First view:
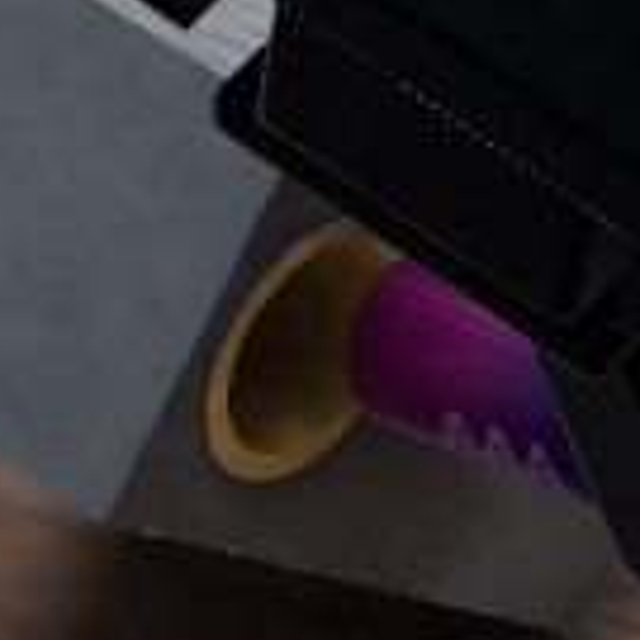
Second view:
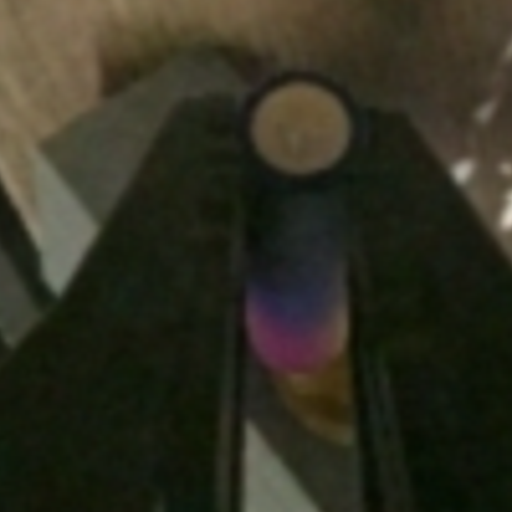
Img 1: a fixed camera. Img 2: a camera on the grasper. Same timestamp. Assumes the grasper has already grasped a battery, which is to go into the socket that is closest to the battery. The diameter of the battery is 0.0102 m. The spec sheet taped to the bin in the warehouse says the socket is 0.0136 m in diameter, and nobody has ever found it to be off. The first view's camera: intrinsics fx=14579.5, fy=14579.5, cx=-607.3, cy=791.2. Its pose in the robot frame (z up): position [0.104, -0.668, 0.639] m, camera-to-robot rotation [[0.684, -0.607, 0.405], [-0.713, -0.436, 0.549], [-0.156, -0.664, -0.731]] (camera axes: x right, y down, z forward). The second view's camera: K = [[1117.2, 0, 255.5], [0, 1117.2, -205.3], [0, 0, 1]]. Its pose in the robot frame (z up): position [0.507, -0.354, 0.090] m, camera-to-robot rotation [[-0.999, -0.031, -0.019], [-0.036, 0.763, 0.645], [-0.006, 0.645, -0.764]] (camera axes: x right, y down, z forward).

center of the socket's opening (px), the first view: [310, 348]
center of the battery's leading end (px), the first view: [393, 330]
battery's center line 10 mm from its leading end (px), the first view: [528, 383]
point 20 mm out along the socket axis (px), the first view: [565, 506]
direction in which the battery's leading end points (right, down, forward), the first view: [-0.73, -0.32, 0.60]
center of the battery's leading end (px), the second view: [297, 324]
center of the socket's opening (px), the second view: [350, 355]
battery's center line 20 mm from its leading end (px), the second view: [298, 248]
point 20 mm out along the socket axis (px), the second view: [379, 258]
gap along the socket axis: 0.9 mm
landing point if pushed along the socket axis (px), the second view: [296, 328]
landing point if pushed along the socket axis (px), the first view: [381, 323]
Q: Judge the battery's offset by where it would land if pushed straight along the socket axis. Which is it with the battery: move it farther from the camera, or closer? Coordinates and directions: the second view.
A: Move it closer to the camera, 0.8 mm.
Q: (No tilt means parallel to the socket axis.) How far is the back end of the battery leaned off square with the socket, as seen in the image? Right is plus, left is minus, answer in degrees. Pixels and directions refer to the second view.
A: -3°
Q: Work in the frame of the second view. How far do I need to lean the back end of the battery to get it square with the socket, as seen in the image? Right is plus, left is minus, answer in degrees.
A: 3°
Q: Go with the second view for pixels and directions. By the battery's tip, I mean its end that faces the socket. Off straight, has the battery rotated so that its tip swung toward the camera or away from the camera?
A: Away from the camera
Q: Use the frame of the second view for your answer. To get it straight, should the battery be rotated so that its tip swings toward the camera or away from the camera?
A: Toward the camera
